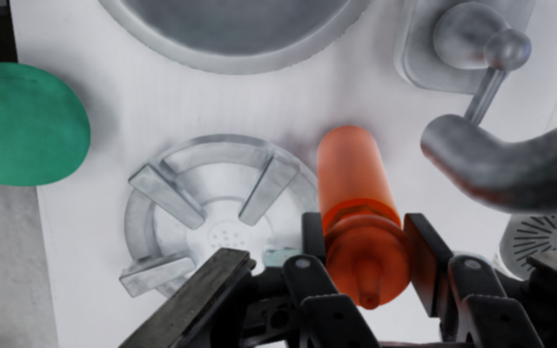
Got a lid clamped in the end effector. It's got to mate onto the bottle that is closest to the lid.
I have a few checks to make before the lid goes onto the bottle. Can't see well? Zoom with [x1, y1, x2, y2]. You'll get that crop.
[250, 118, 480, 348]
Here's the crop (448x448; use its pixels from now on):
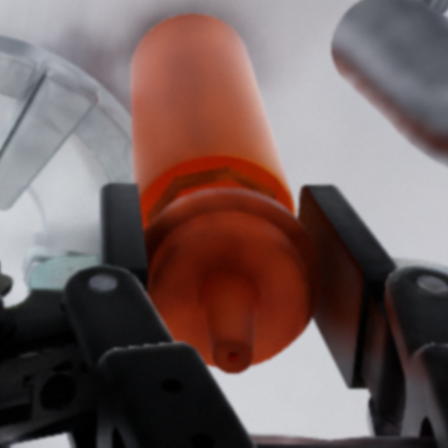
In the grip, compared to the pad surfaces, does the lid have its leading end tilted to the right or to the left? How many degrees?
4° right
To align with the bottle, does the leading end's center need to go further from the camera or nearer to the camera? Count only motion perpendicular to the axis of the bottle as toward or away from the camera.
Further
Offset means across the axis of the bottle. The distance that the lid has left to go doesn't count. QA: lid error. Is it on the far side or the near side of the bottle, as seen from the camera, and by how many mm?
Near side, 3.8 mm
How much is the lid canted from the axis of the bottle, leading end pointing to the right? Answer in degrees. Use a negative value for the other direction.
1
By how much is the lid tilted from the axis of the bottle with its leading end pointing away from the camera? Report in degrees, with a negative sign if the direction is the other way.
13
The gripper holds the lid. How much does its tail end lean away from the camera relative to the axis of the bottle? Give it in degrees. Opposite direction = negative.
-13
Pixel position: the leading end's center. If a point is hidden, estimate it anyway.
x=224, y=272
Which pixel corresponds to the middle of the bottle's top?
x=215, y=233
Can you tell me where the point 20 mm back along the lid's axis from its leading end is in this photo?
x=236, y=321
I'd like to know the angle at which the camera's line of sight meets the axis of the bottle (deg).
35
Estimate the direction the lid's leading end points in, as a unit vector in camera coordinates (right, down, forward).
[0.10, -0.23, 0.97]
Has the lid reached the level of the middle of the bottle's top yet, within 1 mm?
No
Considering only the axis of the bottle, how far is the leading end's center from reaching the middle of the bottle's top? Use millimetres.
18.5 mm
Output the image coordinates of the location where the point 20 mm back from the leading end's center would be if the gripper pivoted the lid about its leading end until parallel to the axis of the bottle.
x=244, y=343
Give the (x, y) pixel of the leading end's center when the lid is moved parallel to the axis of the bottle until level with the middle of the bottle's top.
x=209, y=219
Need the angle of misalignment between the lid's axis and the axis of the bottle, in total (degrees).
13
